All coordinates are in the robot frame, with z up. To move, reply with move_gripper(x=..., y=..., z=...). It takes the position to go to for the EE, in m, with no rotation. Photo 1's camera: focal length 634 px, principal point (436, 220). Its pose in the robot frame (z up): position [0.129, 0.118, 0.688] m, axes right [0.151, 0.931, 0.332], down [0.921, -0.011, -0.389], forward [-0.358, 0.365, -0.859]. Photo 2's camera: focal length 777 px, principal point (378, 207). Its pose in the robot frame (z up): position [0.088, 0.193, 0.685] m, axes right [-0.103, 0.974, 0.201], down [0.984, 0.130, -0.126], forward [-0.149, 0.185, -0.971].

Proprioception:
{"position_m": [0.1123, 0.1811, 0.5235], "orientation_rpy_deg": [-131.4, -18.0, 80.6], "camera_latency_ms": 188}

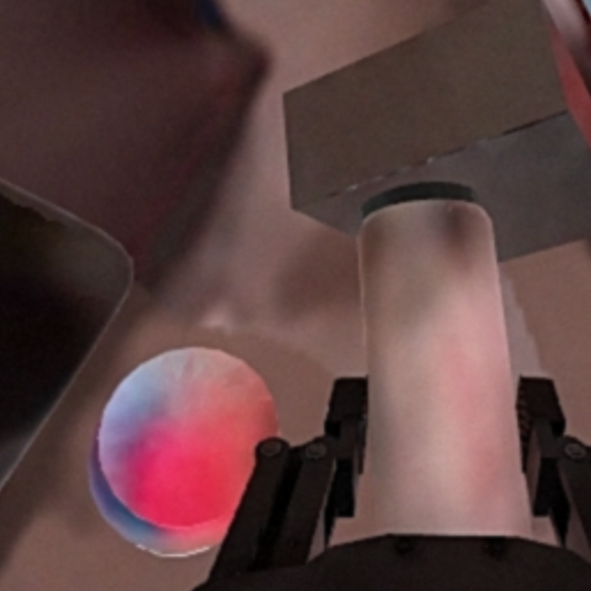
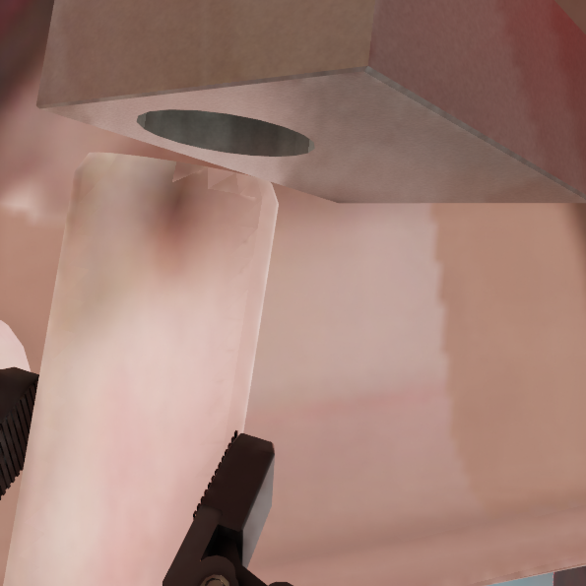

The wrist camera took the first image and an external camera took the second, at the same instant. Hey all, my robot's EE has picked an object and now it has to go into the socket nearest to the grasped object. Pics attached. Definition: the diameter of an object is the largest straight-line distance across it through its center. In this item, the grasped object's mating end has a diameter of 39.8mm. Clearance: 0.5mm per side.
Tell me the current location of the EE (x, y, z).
[0.1123, 0.1811, 0.5235]
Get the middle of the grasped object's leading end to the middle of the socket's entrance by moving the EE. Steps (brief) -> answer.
Now at [0.1123, 0.1811, 0.5235]
Move by [-0.0129, 0.0075, -0.0213]
x: 0.1123 - 0.0129 = 0.0994
y: 0.1811 + 0.0075 = 0.1886
z: 0.5235 - 0.0213 = 0.5022
=> move_gripper(x=0.0994, y=0.1886, z=0.5022)
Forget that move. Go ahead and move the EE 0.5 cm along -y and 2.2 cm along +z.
move_gripper(x=0.1123, y=0.1761, z=0.5455)
